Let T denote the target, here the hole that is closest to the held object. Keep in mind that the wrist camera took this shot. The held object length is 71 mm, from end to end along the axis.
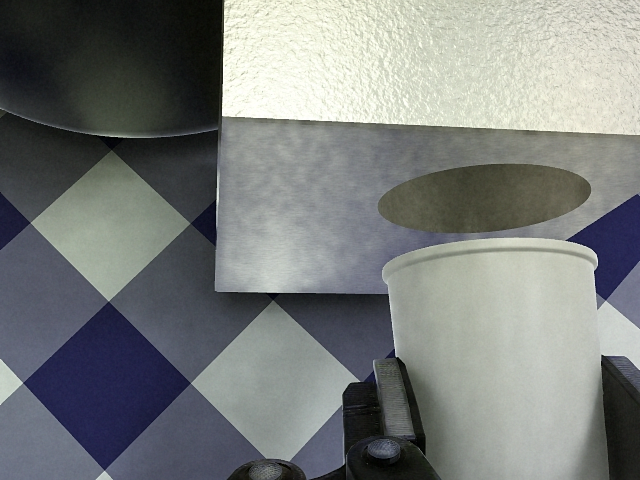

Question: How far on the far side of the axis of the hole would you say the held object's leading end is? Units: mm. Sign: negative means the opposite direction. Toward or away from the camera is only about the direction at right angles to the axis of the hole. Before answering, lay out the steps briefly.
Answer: Leading end at (486, 265), hole at (481, 202)
Gap along the axis ≈ 16.3 mm
Pushed straight in, it lands at (480, 196)
Its miss has a component of 6.7 px toward the camera
Scale that way ≈ 1.45 px/mm
Offset = 6.7 / 1.45 = 4.6 mm
Answer: -4.6
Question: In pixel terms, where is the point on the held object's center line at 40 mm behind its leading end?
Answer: (503, 454)
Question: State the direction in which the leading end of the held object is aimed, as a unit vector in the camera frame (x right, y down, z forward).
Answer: [-0.02, -0.96, 0.28]
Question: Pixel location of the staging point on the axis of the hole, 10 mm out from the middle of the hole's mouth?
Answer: (485, 243)
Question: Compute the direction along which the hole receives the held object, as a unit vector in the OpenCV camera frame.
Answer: [-0.02, -0.96, 0.29]
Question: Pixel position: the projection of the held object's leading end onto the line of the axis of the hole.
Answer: (488, 270)
